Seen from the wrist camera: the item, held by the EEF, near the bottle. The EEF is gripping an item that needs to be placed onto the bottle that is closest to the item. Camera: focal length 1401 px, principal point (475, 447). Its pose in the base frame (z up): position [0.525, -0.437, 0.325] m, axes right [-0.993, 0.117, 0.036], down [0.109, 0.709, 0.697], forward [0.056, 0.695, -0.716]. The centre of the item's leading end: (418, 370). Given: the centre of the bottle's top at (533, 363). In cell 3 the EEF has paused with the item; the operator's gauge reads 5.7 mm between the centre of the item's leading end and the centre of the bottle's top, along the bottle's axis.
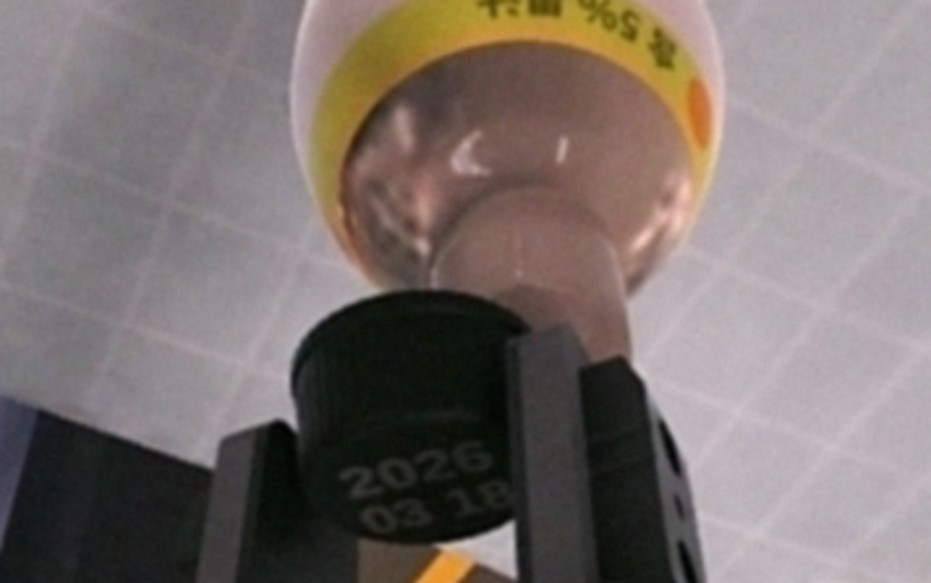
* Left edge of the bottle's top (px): (432, 369)
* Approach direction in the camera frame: [-0.04, -0.70, 0.72]
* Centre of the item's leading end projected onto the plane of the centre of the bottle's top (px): (418, 340)
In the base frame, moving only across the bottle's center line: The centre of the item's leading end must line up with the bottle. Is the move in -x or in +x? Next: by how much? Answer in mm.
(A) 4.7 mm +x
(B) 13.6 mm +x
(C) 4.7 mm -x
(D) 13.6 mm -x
D
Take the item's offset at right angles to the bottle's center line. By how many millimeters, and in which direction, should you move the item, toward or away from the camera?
4.8 mm away from the camera
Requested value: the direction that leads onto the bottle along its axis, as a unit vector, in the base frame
[0.00, 0.00, -1.00]
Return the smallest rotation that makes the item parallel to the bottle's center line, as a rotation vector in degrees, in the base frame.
[12, 1, 0]
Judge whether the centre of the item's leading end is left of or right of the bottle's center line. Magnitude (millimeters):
14.0 mm left
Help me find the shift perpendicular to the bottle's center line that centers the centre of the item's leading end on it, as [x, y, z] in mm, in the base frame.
[-13.6, 5.9, 0.0]
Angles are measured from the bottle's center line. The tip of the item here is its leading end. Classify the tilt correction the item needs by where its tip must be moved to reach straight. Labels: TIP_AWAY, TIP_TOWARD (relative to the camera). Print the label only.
TIP_AWAY
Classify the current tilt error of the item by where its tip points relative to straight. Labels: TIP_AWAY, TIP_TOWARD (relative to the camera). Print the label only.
TIP_TOWARD
